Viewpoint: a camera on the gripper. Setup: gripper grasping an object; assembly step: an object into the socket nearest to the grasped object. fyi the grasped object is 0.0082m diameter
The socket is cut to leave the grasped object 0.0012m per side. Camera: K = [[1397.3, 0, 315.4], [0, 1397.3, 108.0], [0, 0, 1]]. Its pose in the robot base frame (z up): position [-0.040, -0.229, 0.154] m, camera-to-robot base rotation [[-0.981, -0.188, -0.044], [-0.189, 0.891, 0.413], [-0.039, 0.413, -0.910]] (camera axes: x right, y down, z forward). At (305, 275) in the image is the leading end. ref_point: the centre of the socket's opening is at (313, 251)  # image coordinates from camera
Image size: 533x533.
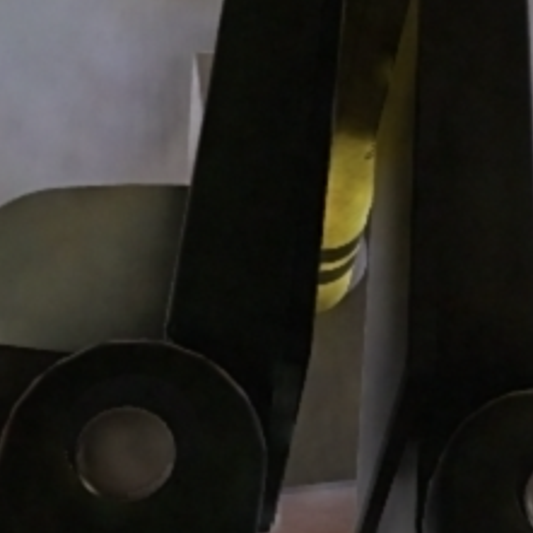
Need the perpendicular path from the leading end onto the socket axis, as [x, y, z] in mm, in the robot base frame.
[-0.4, -1.8, -2.6]
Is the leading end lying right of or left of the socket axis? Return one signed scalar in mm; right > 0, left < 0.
-0.1
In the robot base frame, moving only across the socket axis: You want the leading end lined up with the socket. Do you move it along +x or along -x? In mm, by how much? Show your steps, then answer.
Move right ≈ 0.1 mm, along [-1.00, 0.02, 0.08]
Move farther from the camera ≈ 3.2 mm, along [-0.08, -0.57, -0.82]
x: 0.1 × -1.0 + 3.2 × -0.08 = -0.4 mm
Final answer: -x, 0.4 mm
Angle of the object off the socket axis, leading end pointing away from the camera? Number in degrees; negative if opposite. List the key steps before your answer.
If it were straight, the object would be seen about 24° from end-on
It's seen about 28° from end-on
Its back end leans 28 - 24 = 4° farther from the camera, so its leading end points closer to the camera
Final answer: -4
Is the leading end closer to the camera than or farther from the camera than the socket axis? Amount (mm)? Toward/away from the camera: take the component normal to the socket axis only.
Closer, 3.2 mm
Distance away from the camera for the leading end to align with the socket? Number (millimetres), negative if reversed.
3.2
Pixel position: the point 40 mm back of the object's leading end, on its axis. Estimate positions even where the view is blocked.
(364, 14)
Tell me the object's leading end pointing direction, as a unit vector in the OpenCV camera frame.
[-0.11, 0.56, 0.82]
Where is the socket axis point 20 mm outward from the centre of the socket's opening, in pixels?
(337, 153)
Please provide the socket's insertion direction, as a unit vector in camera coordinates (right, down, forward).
[-0.10, 0.50, 0.86]
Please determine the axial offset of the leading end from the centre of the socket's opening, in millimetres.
1.1 mm
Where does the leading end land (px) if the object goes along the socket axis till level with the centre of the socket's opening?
(304, 280)
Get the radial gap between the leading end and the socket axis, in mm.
3.2 mm
